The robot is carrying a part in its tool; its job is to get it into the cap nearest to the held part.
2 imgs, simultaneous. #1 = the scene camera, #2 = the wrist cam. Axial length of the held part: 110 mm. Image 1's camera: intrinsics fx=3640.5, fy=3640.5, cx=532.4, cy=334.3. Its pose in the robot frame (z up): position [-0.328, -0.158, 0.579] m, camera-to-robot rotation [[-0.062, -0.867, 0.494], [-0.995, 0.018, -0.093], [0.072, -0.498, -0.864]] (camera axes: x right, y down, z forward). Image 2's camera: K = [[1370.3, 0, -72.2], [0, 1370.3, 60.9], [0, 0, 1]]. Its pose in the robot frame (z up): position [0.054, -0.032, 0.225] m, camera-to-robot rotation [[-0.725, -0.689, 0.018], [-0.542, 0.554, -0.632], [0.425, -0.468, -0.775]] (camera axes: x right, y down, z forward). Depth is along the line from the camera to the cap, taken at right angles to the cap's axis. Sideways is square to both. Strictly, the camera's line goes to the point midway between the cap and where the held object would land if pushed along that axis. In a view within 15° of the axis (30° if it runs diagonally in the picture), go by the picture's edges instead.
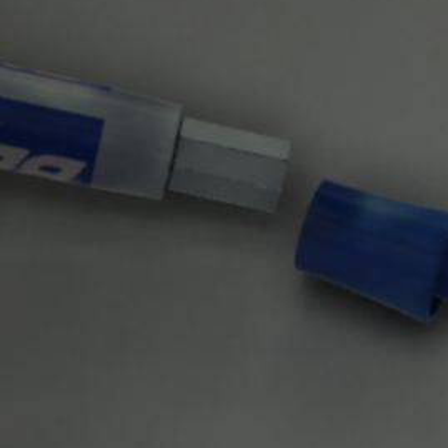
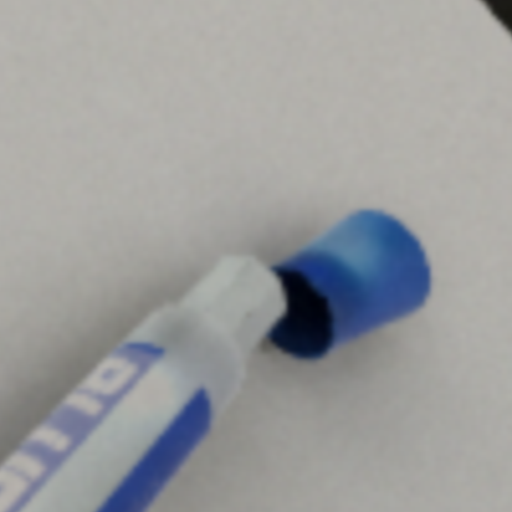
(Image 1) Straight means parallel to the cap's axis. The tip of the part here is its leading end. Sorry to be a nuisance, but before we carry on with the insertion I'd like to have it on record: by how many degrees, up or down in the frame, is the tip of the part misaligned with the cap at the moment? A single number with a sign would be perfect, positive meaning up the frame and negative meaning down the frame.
+5.9°
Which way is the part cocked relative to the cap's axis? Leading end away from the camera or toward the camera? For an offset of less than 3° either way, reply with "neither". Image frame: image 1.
away
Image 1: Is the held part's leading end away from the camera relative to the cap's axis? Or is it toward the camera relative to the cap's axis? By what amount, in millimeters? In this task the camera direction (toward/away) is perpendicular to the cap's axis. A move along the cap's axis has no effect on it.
away, 1.9 mm
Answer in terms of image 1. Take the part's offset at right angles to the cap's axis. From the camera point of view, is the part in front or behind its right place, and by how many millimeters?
Behind, 1.9 mm
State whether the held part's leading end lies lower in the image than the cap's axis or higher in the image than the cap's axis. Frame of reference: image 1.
higher
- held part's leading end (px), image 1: x=281, y=176
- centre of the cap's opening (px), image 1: x=311, y=224
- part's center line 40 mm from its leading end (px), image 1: x=44, y=124
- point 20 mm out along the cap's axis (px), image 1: x=198, y=187
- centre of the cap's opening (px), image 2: x=293, y=313
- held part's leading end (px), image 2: x=247, y=291
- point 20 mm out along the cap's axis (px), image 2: x=209, y=361
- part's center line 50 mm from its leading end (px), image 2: x=85, y=476
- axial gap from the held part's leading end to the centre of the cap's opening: 7.6 mm
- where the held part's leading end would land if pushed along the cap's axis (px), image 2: x=278, y=275
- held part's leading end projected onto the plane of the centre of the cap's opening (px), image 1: x=324, y=190
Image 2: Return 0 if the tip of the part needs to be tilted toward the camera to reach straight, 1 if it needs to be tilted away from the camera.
0
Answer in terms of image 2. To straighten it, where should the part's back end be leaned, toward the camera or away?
It should be leaned away from the camera.
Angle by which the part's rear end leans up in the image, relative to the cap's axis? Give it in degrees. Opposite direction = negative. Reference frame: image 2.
-12.4
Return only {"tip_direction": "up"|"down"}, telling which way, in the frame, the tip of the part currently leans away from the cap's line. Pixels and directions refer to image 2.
{"tip_direction": "up"}
